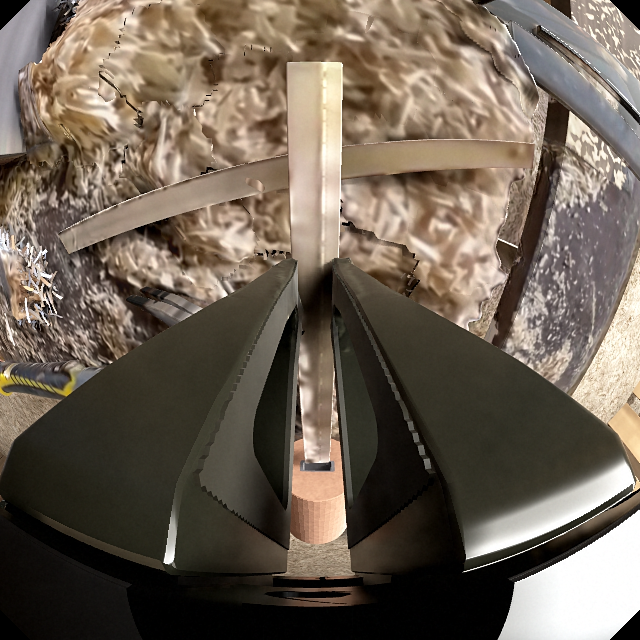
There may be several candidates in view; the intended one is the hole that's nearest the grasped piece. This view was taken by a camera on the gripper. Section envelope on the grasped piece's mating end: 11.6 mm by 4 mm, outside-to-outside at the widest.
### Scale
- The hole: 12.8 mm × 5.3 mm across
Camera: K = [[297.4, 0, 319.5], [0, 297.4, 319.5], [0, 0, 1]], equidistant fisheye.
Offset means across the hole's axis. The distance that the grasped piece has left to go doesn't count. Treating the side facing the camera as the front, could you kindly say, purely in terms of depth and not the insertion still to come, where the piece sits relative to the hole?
In front of it

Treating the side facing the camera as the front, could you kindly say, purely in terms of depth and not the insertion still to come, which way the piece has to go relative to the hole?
Toward the back
